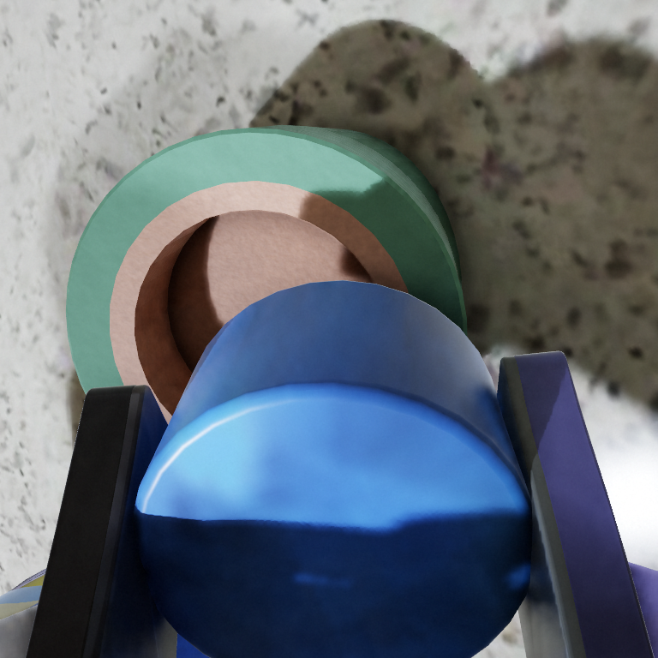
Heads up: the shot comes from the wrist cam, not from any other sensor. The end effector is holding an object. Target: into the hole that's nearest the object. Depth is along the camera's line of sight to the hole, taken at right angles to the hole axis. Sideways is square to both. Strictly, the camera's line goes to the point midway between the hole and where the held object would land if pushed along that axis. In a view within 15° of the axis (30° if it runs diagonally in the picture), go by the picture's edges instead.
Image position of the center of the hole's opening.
(259, 341)

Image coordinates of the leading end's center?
(341, 419)

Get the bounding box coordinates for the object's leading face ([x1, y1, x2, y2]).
[191, 277, 495, 536]

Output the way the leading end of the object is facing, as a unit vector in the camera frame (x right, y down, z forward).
[0.05, -0.44, 0.90]

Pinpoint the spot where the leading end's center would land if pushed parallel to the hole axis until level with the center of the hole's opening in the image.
(354, 367)

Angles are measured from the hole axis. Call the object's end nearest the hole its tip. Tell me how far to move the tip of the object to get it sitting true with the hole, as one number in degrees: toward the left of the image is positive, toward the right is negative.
-7°

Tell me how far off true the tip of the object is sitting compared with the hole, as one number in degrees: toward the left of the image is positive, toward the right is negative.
7°

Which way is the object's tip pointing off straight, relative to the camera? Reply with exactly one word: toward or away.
toward
